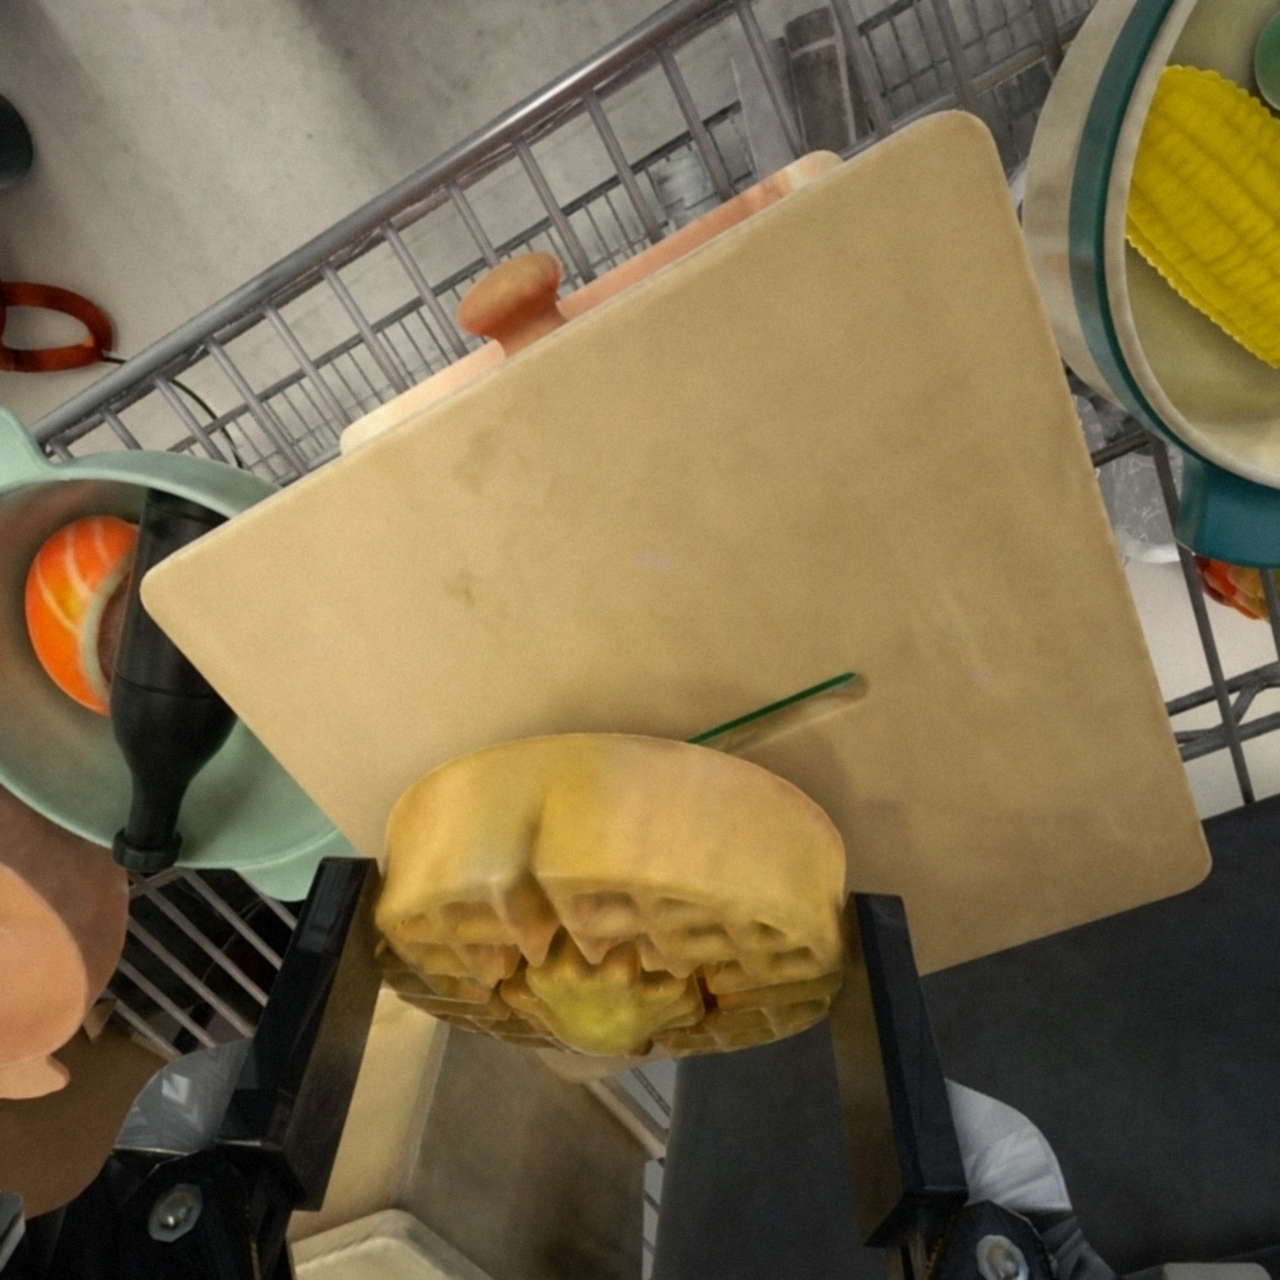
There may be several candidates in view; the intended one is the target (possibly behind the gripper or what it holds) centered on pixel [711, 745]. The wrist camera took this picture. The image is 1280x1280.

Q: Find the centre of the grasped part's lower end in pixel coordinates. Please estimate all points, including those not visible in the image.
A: (615, 852)
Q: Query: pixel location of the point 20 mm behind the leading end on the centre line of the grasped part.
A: (605, 974)
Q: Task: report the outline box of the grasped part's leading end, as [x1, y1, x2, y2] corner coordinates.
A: [395, 725, 838, 939]
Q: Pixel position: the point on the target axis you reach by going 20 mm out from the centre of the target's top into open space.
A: (717, 816)
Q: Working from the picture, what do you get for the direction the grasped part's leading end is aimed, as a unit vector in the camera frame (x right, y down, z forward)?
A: [0.05, -0.74, 0.66]
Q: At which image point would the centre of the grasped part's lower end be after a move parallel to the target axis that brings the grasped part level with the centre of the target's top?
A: (621, 777)
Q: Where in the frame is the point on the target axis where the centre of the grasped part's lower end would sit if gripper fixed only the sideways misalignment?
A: (717, 818)
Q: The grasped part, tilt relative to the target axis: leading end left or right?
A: right
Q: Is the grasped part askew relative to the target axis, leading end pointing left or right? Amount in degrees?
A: 2 deg right
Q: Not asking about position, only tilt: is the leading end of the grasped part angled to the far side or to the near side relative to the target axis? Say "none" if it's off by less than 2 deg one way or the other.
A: near side
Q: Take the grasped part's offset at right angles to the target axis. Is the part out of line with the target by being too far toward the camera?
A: No
